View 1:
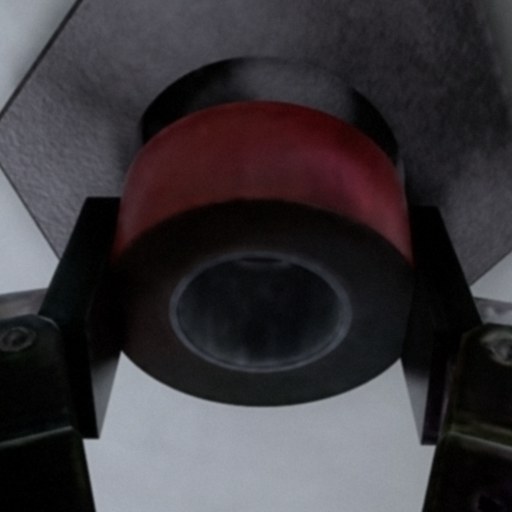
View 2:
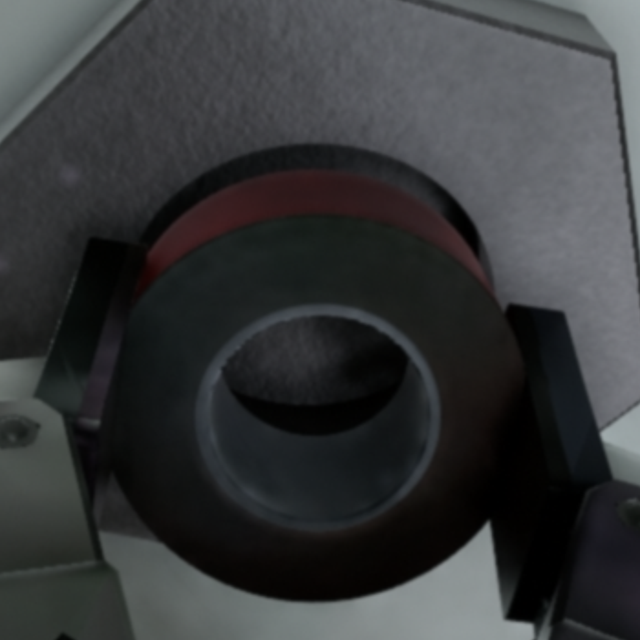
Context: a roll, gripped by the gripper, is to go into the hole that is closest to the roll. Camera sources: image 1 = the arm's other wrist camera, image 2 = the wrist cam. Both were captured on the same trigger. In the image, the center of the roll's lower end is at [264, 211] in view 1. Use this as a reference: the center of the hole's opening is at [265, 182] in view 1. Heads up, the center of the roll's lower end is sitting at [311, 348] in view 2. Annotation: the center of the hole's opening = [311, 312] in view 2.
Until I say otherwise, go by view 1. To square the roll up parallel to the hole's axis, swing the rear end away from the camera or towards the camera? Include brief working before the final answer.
If it were straight, the roll would be seen about 33° from end-on
It's seen about 43° from end-on
Its rear end leans 43 - 33 = 10° away from the camera, so its leading end points towards the camera
=> towards
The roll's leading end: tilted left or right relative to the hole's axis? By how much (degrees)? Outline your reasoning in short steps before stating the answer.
Leading end at [264, 211]
20 mm back along its center line: [262, 293]
If it were straight, that would be at [256, 277]
The difference has a component of 7.5 px right
At about 6.06 px/mm, that's 7.5 / 6.06 = 1.2 mm
Its rear end leans asin(1.2 / 20) = 3° that way, so its leading end points left
=> left, 3 deg
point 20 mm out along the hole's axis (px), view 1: [258, 240]
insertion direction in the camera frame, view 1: [0.05, -0.49, 0.87]
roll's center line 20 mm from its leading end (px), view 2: [315, 406]
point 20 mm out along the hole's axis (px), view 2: [317, 388]
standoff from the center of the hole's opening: 10.3 mm
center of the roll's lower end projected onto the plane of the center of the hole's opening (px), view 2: [308, 311]
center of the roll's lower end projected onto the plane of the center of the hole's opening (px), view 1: [267, 183]
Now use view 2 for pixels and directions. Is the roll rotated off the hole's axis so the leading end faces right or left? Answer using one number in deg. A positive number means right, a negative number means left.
0
